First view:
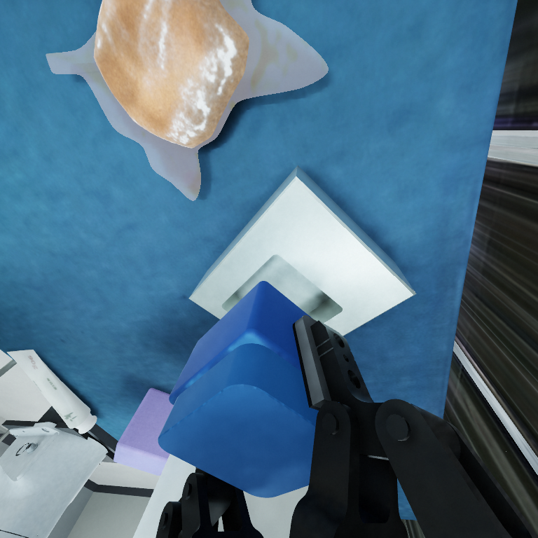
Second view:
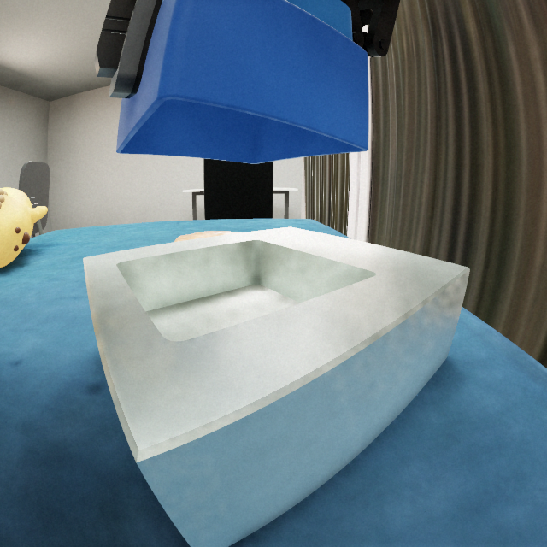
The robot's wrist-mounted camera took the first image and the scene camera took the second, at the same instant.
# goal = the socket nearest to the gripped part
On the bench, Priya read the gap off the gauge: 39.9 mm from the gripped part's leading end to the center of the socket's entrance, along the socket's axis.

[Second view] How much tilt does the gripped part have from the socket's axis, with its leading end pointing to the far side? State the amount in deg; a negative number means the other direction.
-4
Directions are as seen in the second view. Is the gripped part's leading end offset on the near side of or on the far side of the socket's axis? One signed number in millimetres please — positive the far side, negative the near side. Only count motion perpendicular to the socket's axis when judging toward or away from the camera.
+6.5
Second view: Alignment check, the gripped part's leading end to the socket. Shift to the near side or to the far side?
Near side
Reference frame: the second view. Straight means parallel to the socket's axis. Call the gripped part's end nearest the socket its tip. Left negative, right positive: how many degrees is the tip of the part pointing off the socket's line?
-3°
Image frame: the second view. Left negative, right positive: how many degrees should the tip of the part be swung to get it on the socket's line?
3°
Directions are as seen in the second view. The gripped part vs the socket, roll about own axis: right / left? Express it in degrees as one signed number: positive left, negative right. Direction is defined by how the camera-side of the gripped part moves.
0
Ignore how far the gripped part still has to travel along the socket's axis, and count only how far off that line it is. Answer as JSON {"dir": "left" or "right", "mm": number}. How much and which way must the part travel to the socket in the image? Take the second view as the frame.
{"dir": "right", "mm": 0.8}
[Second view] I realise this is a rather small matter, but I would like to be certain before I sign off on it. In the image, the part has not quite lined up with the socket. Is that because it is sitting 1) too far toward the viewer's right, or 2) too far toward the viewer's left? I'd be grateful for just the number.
2
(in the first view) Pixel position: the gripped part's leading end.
(269, 345)
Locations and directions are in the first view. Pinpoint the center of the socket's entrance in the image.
(279, 308)
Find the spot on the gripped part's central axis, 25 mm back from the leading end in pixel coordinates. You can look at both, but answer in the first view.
(264, 383)
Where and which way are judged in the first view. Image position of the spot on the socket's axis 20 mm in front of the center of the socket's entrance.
(277, 327)
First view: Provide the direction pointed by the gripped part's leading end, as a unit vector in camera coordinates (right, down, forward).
[0.10, -0.46, 0.88]
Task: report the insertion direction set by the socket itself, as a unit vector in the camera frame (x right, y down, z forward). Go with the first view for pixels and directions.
[0.13, -0.53, 0.84]
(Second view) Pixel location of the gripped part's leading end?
(229, 144)
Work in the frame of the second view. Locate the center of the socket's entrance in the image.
(233, 267)
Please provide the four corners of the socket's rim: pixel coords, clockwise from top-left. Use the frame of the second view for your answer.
(114, 263), (257, 239), (380, 273), (169, 345)
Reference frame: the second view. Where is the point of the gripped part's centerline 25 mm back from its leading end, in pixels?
(234, 76)
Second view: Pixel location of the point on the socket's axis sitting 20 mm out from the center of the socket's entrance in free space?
(231, 205)
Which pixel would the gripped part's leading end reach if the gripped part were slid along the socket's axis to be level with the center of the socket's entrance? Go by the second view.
(230, 262)
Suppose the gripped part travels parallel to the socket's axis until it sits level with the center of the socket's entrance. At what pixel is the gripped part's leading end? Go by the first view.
(276, 301)
